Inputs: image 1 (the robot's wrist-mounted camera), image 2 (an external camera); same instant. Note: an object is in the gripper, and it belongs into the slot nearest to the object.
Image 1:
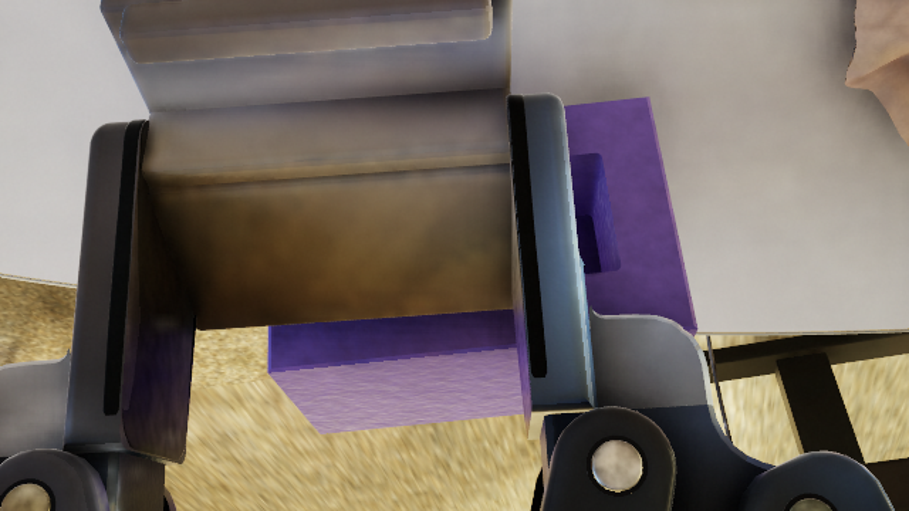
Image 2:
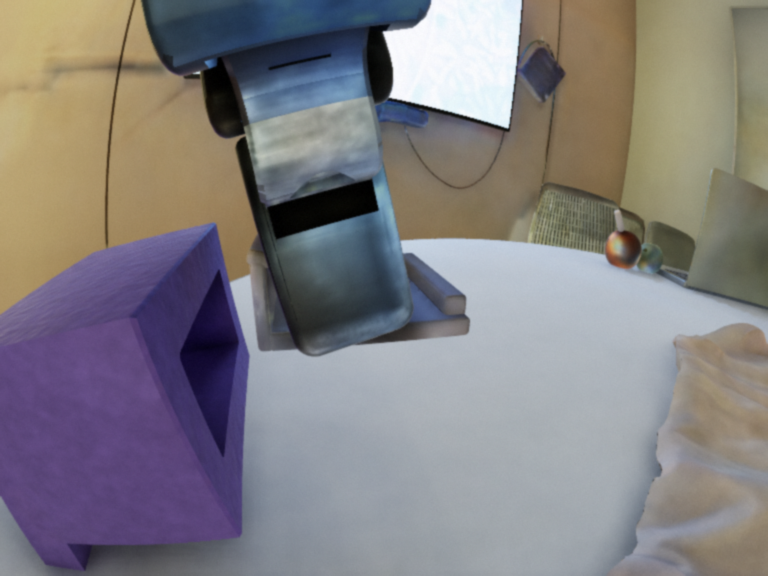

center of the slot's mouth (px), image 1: (468, 224)
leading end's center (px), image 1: (357, 261)
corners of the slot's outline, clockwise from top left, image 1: (325, 182), (601, 152), (622, 270), (328, 300)
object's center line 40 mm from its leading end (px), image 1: (307, 51)
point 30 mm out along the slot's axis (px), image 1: (454, 115)
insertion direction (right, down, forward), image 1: [0.07, 0.42, 0.91]
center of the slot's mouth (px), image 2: (217, 346)
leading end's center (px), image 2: (259, 270)
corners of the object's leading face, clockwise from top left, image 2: (264, 215), (268, 283), (255, 353), (244, 250)
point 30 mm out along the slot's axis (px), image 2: (361, 317)
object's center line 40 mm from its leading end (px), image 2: (427, 263)
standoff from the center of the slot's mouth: 10.5 mm
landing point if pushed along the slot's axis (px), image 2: (216, 279)
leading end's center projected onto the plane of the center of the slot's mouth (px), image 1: (369, 290)

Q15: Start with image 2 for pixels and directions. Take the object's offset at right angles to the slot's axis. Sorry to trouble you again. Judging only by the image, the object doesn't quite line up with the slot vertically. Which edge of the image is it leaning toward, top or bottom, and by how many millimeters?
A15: Top, 14.0 mm

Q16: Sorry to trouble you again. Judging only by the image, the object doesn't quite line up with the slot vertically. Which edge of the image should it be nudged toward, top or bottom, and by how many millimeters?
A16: Bottom, 14.0 mm

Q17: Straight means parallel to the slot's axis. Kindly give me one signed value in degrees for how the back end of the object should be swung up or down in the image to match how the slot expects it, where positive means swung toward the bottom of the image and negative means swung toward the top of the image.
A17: -8°

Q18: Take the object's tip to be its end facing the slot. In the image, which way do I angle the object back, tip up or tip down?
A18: Tip down

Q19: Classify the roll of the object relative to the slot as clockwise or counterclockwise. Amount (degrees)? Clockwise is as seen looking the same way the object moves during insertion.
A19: clockwise, 1°

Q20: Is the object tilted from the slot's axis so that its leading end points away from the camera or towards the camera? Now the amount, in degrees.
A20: 0°

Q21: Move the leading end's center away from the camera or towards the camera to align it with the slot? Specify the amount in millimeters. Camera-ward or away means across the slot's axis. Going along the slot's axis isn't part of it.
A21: towards, 11.5 mm

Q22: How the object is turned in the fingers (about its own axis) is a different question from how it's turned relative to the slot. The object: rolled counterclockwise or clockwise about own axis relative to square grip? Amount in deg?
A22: counterclockwise, 1°

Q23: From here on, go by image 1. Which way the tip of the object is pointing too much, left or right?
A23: It points too much to the left.

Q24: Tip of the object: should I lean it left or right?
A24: Right.
